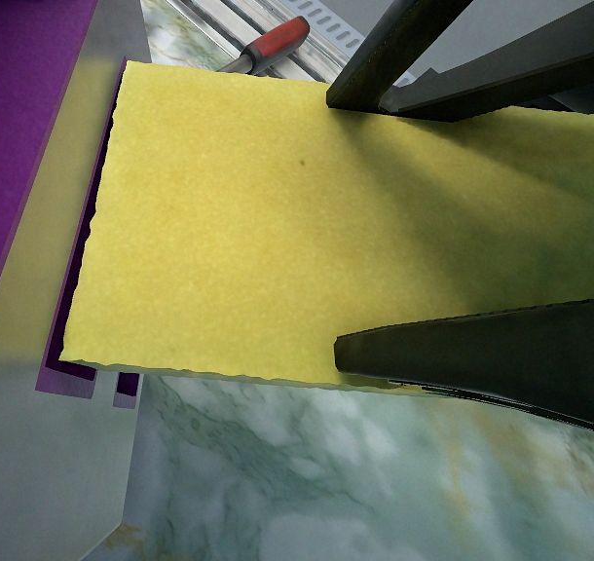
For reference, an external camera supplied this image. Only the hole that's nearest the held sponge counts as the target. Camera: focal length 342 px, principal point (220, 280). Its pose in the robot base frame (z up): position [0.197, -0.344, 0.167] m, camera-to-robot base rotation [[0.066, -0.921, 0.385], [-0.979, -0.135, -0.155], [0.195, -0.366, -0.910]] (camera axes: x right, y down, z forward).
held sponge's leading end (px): (109, 210)
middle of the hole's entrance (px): (108, 218)
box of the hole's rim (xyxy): [42, 67, 143, 383]
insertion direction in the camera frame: [-1.00, -0.06, 0.03]
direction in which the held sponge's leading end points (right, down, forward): [-1.00, -0.09, -0.03]
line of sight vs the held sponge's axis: 73 deg
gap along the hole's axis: 0.7 mm
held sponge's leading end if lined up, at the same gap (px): (111, 218)
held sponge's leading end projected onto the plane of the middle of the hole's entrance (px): (106, 210)
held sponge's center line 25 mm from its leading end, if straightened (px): (220, 216)
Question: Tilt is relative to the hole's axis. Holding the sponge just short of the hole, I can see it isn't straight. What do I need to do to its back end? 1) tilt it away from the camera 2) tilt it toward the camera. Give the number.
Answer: 2
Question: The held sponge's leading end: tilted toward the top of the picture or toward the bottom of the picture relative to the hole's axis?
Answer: up
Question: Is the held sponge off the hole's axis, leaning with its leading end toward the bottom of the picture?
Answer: no
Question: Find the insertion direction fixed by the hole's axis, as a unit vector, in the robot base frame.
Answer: [0.00, 0.98, -0.20]
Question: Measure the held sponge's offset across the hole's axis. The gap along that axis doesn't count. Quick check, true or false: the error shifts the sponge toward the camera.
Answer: True
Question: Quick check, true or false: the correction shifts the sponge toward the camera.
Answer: False
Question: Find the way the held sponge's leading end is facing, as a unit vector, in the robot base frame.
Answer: [0.00, 0.99, -0.13]
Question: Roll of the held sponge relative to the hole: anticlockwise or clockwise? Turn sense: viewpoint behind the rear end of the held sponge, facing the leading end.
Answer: anticlockwise
